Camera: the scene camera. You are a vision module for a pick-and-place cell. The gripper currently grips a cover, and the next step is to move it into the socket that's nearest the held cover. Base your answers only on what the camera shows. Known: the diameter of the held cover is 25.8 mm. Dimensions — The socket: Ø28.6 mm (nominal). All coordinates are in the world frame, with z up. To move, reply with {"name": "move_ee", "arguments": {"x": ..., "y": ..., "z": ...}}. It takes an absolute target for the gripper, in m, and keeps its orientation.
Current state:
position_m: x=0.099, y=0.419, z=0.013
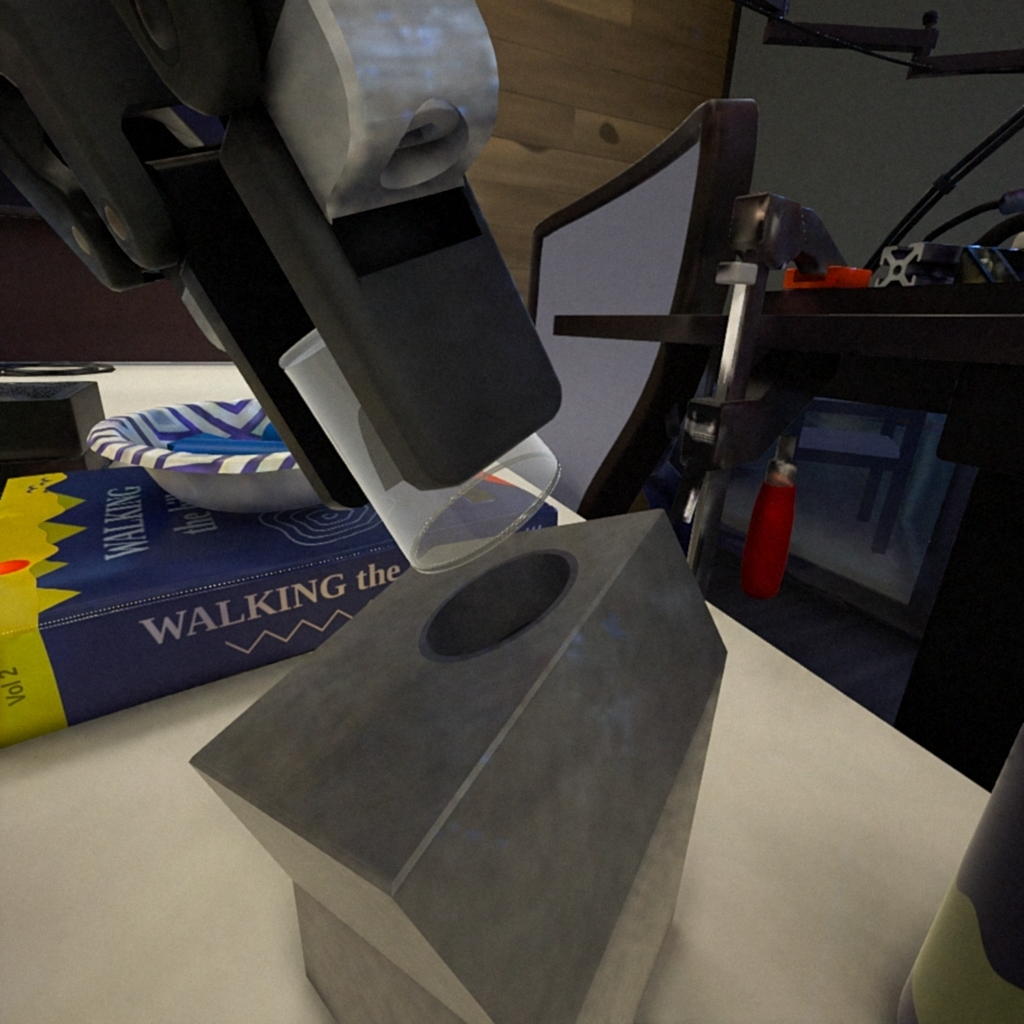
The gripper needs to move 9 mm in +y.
{"name": "move_ee", "arguments": {"x": 0.099, "y": 0.428, "z": 0.013}}
